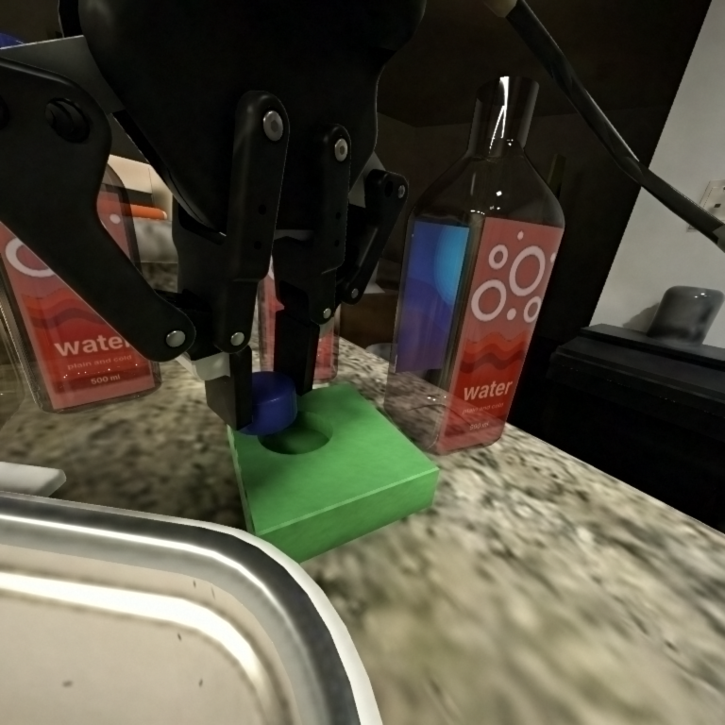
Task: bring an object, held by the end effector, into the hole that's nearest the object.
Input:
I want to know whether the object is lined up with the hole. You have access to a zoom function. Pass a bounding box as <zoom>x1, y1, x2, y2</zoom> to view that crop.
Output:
<zoom>130, 260, 400, 530</zoom>
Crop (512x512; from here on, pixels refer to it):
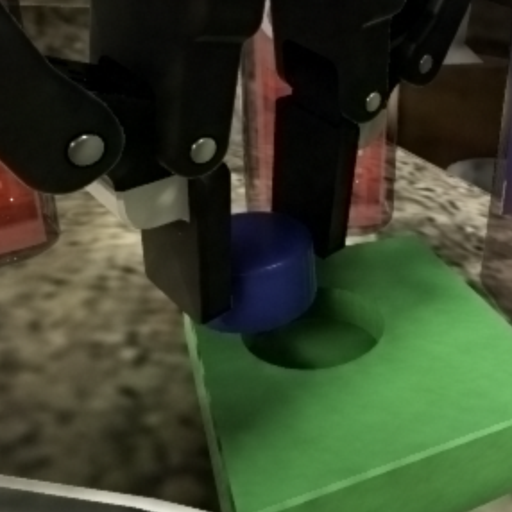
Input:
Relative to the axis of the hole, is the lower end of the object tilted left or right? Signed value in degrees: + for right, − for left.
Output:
2
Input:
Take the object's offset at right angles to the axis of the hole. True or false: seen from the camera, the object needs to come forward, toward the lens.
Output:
True
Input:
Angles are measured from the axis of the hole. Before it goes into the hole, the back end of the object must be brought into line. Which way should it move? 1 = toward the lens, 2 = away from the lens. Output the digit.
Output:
2
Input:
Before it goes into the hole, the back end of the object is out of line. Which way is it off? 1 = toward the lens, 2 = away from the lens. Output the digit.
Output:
1
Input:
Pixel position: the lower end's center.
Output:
[254, 294]
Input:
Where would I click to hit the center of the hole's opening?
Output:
[314, 323]
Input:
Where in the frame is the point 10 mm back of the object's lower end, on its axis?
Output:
[251, 260]
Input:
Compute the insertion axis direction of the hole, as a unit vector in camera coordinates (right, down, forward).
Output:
[-0.08, 0.93, 0.36]
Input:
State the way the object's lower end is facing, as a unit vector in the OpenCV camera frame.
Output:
[-0.06, 0.90, 0.43]
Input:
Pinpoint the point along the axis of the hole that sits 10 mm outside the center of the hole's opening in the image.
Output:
[314, 289]
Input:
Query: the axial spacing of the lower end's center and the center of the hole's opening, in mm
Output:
3.4
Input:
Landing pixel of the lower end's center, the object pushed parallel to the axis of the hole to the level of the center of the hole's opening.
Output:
[254, 305]
